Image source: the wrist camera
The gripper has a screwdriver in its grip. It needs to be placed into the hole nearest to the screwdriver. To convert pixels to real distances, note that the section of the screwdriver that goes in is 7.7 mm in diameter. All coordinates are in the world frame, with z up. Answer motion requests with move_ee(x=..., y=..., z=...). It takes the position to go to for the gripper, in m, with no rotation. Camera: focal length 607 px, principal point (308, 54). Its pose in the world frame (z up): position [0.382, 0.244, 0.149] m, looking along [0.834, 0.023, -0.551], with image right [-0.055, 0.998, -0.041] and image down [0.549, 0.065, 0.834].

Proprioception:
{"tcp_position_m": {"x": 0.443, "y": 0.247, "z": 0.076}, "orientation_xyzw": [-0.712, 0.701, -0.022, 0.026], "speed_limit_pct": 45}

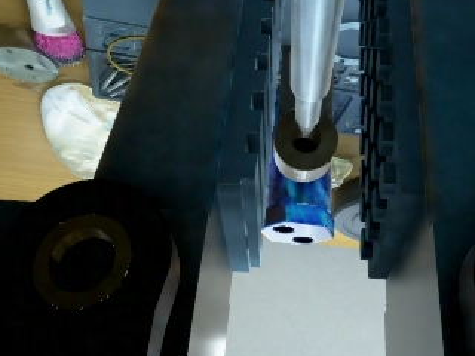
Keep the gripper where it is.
move_ee(x=0.443, y=0.247, z=0.076)
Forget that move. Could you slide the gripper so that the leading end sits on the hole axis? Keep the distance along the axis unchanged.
move_ee(x=0.443, y=0.247, z=0.077)
